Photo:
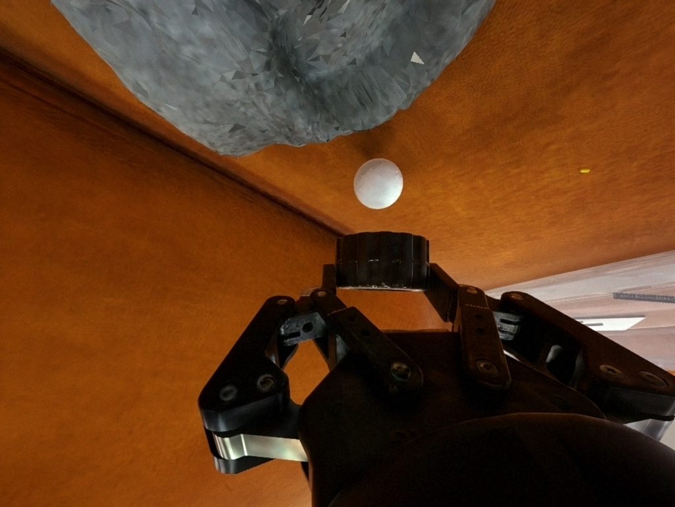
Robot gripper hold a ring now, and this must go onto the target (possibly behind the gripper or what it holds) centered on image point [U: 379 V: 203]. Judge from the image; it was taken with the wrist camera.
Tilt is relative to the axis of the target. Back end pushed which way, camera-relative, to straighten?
Toward the camera.
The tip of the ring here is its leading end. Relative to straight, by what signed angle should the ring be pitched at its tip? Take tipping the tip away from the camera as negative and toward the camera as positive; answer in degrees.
-15°
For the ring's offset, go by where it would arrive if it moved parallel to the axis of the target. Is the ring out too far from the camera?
No
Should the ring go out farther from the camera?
Yes
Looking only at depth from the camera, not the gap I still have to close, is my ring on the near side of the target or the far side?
It's on the near side.
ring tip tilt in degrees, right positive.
4
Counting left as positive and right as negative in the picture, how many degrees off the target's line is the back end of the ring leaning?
4°
